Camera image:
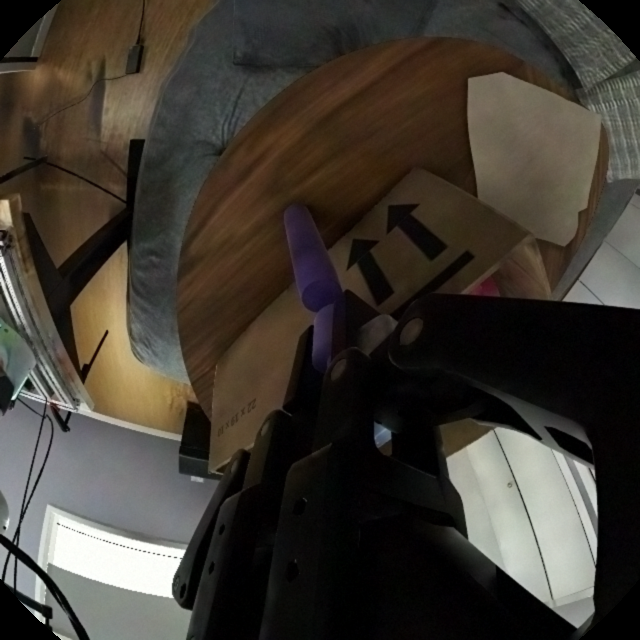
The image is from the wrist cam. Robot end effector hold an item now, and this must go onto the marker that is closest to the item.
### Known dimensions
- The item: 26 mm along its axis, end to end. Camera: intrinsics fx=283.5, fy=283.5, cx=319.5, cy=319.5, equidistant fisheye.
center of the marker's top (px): (322, 296)
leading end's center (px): (335, 320)
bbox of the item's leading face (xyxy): [314, 302, 357, 337]
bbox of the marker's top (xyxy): [301, 279, 343, 312]
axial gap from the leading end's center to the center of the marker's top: 7.4 mm
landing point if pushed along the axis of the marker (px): (332, 308)

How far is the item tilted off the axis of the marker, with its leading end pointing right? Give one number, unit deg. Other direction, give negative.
6

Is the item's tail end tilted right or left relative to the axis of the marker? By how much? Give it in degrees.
left, 6°

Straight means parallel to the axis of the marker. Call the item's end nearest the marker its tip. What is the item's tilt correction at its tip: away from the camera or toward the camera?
The tip needs 6° toward the camera.

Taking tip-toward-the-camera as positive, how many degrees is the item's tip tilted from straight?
-6 degrees

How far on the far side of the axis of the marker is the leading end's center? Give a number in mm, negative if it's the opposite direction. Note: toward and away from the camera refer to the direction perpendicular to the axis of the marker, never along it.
6.5

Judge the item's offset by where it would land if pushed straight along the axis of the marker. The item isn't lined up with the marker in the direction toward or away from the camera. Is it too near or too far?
Too far
